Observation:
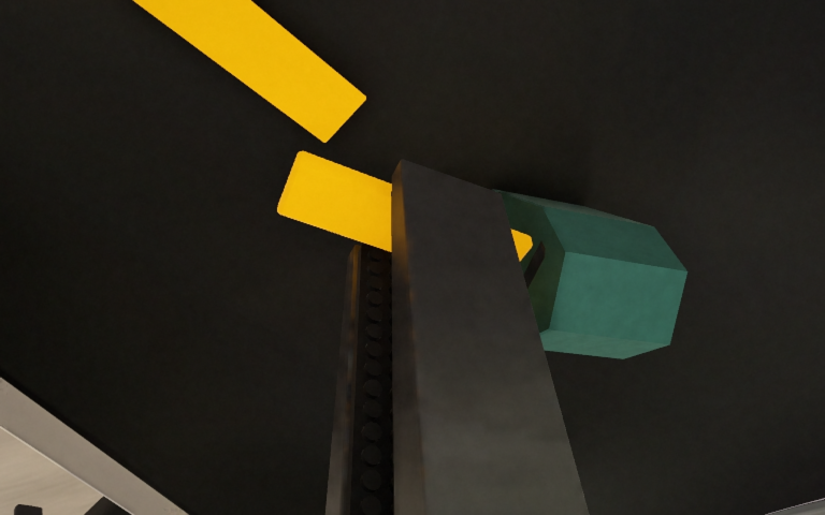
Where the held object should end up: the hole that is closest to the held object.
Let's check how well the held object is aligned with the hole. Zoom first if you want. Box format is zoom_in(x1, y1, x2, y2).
zoom_in(260, 50, 650, 440)
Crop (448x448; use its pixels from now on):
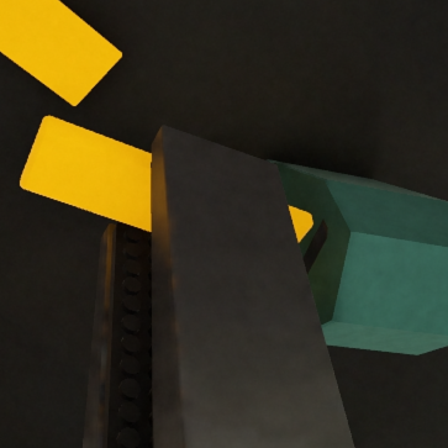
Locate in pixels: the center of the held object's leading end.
[293, 247]
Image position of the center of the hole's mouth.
[307, 261]
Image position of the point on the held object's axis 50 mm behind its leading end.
[36, 155]
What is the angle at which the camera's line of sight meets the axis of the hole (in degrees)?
63 degrees
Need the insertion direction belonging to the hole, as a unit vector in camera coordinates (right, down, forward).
[0.95, 0.14, 0.26]
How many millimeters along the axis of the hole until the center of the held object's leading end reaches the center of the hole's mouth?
3.5 mm
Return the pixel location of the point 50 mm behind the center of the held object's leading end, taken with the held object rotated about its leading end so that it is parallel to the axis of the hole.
[23, 205]
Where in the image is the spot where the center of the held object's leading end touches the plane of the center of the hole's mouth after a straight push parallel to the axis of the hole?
[310, 249]
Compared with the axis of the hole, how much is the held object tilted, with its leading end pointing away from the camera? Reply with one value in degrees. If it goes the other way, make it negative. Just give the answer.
1
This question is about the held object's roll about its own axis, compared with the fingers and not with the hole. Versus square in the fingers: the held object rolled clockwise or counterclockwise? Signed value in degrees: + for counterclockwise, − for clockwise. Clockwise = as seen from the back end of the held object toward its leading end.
2
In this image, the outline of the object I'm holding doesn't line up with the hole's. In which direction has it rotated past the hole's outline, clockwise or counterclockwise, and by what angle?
Clockwise, 7°.
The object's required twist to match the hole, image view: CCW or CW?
CCW
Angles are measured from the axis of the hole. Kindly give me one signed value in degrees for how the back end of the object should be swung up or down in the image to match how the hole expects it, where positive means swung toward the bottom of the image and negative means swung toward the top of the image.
+10°
